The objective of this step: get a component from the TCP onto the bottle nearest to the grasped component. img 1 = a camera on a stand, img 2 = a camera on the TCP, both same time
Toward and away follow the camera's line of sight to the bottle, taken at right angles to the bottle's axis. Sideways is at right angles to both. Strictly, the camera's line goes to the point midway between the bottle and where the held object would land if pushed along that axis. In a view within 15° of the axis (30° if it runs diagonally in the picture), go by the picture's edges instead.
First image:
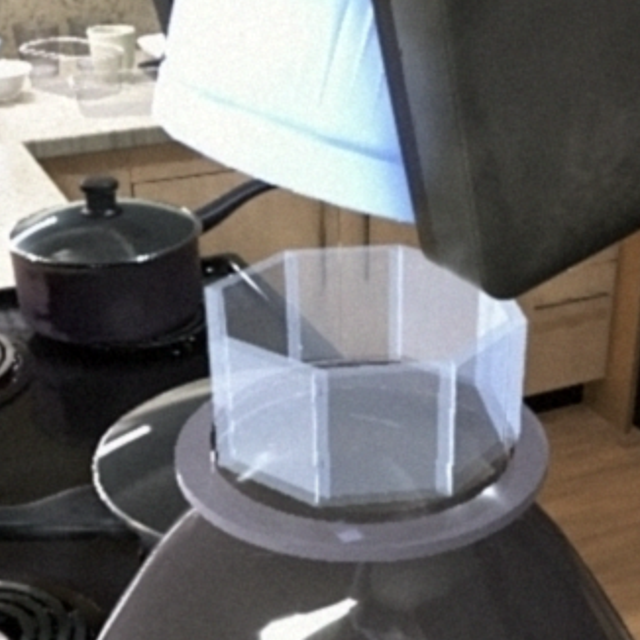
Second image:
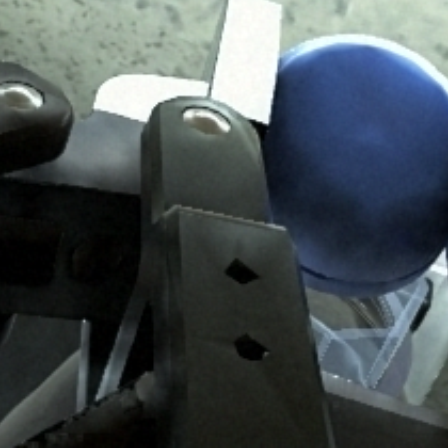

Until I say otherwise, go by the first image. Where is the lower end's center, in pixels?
(372, 165)

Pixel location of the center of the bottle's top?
(360, 302)

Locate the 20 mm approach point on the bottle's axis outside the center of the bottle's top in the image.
(358, 50)

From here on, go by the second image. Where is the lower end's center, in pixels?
(342, 182)

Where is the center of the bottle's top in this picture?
(337, 258)

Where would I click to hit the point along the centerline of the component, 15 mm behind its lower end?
(372, 124)

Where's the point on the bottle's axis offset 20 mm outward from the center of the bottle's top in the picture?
(385, 156)

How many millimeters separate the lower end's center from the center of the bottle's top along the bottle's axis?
12 mm

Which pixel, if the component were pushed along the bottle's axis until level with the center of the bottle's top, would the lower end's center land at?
(313, 245)

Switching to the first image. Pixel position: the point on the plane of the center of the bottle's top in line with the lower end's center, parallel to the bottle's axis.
(372, 320)

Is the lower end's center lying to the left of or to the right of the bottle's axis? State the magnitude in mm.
right, 1 mm

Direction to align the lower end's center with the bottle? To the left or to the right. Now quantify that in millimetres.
left, 1 mm

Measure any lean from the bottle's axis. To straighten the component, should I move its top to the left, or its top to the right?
Top to the left

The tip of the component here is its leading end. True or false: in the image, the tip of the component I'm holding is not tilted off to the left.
False

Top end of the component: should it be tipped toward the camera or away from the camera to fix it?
toward

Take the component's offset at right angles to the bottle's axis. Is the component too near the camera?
Yes

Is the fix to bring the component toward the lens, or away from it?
Away from the lens, 4 mm.

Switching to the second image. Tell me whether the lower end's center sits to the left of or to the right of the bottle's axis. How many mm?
left, 4 mm

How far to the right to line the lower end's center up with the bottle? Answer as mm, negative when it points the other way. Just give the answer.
4
